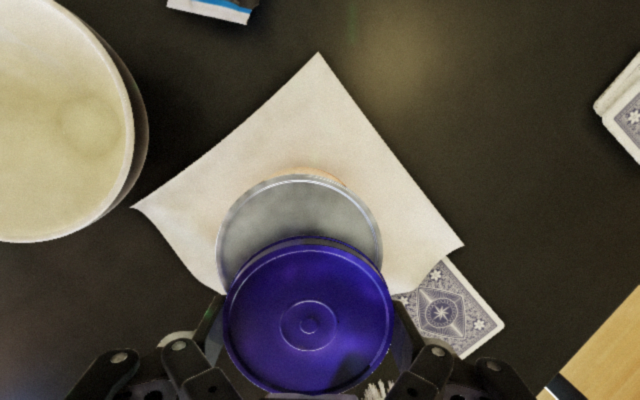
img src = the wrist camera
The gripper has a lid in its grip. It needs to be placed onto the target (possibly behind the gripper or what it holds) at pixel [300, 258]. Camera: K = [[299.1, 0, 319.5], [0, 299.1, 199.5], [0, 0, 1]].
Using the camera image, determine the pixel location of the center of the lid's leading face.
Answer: (309, 313)
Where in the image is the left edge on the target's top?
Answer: (213, 258)
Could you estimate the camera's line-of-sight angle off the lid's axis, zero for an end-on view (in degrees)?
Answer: 32.3
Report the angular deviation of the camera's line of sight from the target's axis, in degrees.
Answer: 22.3
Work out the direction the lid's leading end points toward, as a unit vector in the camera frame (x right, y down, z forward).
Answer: [-0.04, -0.20, 0.98]
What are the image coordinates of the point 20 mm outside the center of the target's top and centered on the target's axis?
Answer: (299, 275)
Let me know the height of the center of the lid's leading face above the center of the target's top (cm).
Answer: 0.10
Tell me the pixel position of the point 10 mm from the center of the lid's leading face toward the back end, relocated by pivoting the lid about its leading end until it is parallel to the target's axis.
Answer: (309, 324)
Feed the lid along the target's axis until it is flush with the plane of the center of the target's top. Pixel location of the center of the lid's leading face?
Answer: (309, 312)
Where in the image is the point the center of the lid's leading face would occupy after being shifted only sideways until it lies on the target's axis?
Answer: (300, 258)
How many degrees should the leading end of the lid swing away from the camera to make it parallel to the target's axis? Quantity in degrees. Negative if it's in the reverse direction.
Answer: 0.3
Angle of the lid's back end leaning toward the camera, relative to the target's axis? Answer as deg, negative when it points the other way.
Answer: -0.3
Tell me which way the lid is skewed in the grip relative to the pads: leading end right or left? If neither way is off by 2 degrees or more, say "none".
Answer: none
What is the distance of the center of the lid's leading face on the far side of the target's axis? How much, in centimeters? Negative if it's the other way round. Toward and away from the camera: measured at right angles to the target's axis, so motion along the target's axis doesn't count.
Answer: 3.07
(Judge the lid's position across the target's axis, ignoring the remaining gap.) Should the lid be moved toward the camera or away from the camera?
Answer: toward the camera
